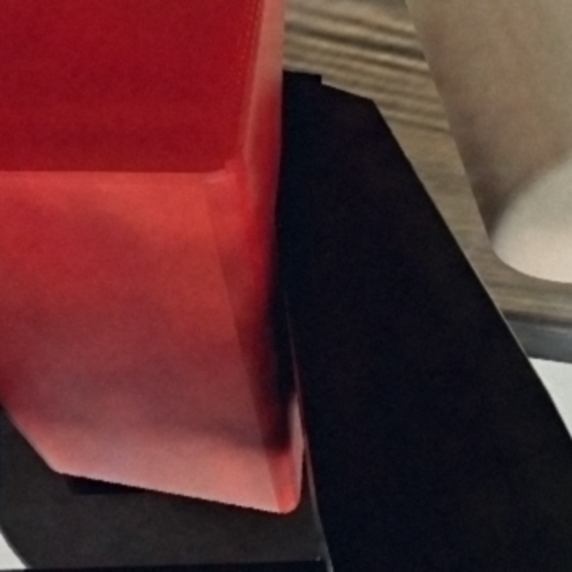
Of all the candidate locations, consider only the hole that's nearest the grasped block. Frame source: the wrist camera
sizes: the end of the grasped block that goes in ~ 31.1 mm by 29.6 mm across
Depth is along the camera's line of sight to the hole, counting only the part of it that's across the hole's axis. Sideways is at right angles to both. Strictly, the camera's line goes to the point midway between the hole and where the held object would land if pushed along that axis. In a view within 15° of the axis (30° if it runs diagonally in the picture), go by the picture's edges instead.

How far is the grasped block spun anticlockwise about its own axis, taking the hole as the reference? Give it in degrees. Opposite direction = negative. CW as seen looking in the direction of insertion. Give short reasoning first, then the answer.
Across its leading end, its midline runs from (74, 366) to (306, 394)
Matched to the hole, that would run from (70, 389) to (305, 369)
So it's rolled about 13° clockwise
Answer: -13
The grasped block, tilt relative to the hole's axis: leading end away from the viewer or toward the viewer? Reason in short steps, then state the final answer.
If it were straight, the grasped block would be seen about 20° from end-on
It's seen about 26° from end-on
Its tail end leans 26 - 20 = 6° away from the viewer, so its leading end points toward the viewer
Answer: Toward
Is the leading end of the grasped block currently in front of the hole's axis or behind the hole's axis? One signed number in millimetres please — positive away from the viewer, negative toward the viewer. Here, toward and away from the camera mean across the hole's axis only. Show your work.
Leading end at (183, 379), hole at (156, 394)
Gap along the axis ≈ 25.2 mm
Pushed straight in, it lands at (208, 431)
Its miss has a component of 58.0 px toward the viewer
Scale that way ≈ 6.16 px/mm
Offset = 58.0 / 6.16 = 9.4 mm
Answer: -9.4
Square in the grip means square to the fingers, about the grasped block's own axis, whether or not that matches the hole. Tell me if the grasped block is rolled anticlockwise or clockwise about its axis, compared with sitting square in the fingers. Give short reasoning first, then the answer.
Across its leading end, its midline runs from (74, 366) to (306, 394)
Square in the fingers, that would run from (70, 390) to (305, 368)
So it's rolled about 13° clockwise
Answer: Clockwise
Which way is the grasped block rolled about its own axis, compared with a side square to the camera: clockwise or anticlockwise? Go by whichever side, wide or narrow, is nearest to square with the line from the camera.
Clockwise
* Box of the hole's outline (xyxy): [64, 301, 266, 495]
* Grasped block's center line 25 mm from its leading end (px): (143, 279)
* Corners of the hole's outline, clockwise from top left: (66, 320), (241, 301), (266, 485), (64, 495)
